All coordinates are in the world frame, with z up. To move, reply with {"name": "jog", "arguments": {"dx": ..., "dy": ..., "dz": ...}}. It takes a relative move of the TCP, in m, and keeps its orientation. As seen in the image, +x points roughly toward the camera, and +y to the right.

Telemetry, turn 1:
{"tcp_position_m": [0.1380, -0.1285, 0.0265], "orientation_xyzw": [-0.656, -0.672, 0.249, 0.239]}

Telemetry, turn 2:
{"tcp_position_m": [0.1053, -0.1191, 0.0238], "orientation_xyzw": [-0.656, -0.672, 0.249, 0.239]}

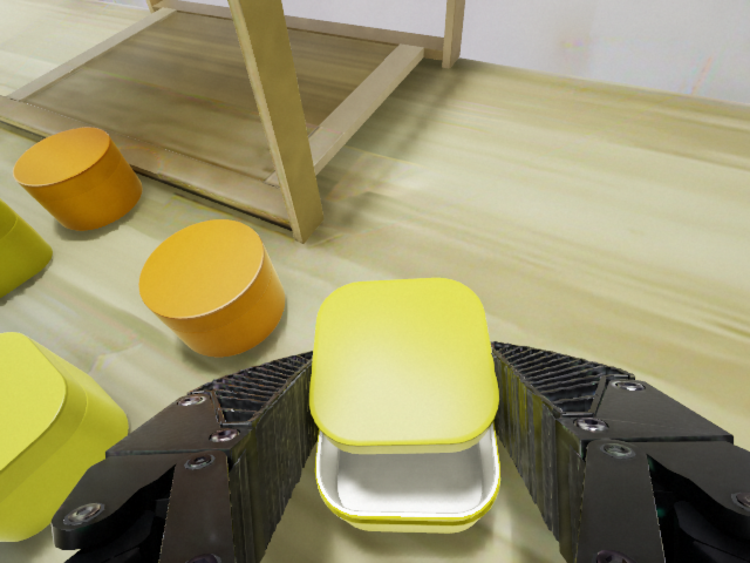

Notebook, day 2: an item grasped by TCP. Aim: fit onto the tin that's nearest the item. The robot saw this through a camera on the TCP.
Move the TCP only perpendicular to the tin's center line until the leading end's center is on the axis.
{"name": "jog", "arguments": {"dx": 0.0173, "dy": 0.0006, "dz": 0.0000}}
